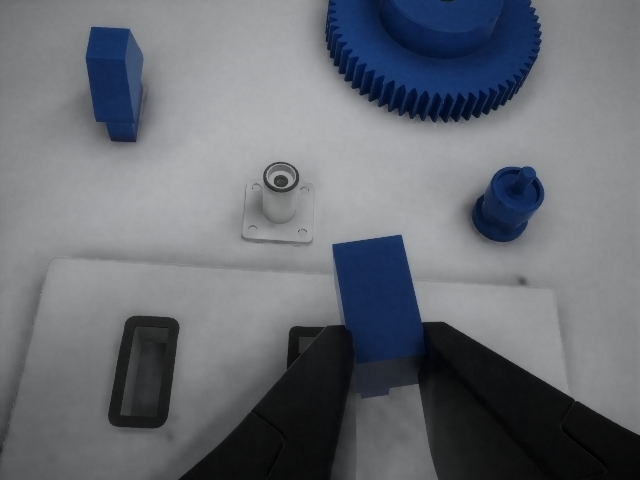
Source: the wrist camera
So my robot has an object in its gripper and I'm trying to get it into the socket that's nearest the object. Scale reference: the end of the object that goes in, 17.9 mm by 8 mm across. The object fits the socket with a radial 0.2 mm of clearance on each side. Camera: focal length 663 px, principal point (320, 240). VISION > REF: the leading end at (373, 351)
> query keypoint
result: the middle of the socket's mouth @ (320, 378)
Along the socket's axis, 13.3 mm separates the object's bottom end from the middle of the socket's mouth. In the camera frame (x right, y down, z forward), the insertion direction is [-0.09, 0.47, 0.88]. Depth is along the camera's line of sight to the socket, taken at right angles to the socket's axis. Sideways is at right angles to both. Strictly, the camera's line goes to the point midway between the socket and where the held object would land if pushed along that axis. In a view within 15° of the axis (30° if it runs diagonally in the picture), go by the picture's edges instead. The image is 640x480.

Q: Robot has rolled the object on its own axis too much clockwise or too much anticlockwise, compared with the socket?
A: anticlockwise

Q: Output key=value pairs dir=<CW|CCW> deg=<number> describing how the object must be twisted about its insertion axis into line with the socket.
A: dir=CW deg=8

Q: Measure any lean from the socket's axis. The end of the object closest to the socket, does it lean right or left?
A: It leans right.

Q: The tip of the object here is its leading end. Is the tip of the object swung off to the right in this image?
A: Yes.

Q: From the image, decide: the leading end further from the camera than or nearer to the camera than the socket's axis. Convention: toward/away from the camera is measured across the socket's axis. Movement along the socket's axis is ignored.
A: further

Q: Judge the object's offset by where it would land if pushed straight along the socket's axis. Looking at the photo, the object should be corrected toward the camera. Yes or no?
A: Yes

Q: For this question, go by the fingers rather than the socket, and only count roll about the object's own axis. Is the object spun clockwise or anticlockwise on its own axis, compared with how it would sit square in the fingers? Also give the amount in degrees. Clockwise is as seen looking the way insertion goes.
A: anticlockwise, 6 degrees

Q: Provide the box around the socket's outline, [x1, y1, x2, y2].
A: [296, 336, 342, 422]

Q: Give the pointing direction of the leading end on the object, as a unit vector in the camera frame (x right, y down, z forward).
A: [0.04, 0.47, 0.88]

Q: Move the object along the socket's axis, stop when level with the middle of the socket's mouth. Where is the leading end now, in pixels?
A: (363, 371)

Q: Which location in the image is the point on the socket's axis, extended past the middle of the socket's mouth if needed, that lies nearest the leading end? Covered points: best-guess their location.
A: (326, 358)

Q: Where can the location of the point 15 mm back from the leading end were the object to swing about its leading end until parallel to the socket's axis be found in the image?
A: (386, 324)
